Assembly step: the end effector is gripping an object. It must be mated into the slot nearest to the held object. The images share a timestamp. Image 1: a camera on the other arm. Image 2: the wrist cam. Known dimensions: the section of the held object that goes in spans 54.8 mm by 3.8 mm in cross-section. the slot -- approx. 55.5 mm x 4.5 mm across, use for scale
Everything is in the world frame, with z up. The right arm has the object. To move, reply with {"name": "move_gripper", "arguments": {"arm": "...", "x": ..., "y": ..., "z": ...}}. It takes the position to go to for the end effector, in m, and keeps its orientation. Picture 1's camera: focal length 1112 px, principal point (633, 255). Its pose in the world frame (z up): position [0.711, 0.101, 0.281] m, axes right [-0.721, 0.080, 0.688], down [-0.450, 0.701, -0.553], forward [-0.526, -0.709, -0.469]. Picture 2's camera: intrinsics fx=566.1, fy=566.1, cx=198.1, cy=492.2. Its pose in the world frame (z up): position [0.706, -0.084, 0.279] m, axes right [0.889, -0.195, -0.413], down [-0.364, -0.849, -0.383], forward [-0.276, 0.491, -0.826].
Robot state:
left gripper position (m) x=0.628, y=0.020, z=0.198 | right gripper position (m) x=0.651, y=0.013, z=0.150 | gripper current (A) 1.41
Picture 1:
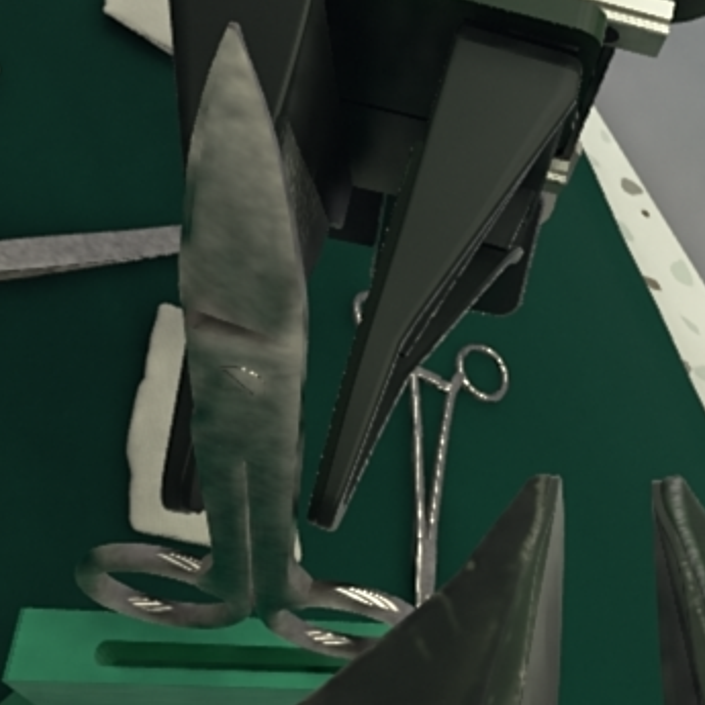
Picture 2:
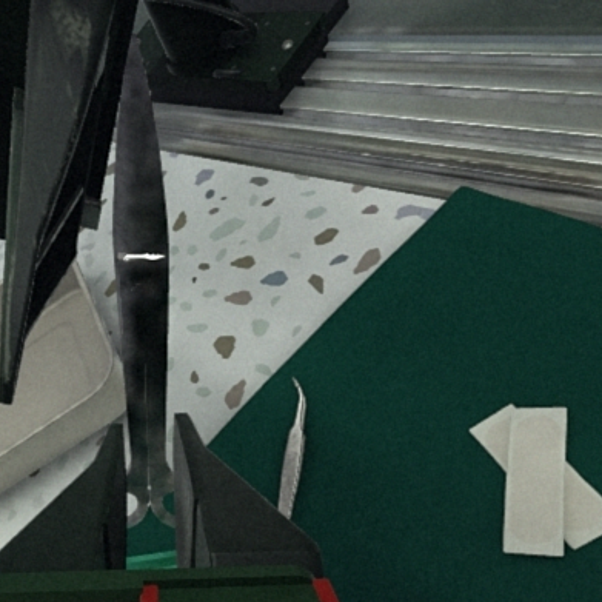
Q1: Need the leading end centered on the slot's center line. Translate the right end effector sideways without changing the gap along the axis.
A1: {"name": "move_gripper", "arguments": {"arm": "right", "x": 0.651, "y": 0.014, "z": 0.150}}

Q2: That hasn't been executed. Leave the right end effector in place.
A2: {"name": "move_gripper", "arguments": {"arm": "right", "x": 0.651, "y": 0.013, "z": 0.150}}
